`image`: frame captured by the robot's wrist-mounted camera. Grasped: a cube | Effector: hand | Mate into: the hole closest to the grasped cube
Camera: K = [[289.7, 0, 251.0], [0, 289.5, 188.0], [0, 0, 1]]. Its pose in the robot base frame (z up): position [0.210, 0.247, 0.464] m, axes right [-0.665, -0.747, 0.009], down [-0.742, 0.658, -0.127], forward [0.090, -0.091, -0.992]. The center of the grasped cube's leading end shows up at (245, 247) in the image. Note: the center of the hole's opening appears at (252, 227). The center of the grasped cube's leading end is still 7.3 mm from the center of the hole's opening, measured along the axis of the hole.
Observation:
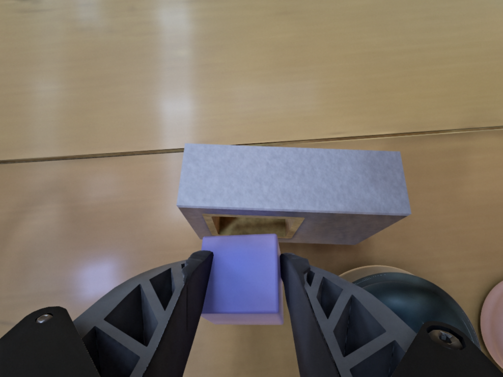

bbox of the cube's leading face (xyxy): [202, 232, 281, 259]
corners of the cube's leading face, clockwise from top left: (202, 235), (277, 232), (281, 257), (219, 259)
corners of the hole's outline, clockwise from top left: (211, 216), (295, 219), (285, 236), (218, 234)
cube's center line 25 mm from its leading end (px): (242, 309)
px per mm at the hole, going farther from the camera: 0.6
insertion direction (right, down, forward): [0.03, -0.93, 0.37]

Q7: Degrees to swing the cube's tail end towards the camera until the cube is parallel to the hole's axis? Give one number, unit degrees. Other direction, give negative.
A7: -10.6

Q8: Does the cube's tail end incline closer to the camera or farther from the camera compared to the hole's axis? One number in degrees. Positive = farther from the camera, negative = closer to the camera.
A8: -10.6

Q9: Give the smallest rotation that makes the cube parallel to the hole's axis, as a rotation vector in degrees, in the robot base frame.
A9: [-7, -8, 0]

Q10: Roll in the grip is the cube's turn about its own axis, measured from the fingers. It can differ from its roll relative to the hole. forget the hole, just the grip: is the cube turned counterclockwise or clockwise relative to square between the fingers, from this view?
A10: counterclockwise

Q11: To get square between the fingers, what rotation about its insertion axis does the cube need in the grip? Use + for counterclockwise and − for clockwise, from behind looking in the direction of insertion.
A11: -9.9°

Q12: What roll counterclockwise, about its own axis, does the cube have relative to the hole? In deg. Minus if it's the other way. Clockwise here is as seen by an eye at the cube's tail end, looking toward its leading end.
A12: 9.9

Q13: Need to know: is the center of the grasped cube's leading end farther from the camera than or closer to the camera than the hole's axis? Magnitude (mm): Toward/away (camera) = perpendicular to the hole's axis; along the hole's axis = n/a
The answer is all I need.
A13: farther, 5 mm

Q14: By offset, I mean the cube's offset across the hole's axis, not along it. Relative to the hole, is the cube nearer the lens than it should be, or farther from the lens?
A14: Farther

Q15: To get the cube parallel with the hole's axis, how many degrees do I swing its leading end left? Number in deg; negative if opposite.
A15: -0.3

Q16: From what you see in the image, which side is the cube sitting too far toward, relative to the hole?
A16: The left

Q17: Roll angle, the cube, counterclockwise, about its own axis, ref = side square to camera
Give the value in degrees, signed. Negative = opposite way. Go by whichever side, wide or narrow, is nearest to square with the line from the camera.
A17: 10.5

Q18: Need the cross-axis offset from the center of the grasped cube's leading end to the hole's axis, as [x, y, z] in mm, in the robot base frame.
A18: [-1.0, -3.0, 5.3]
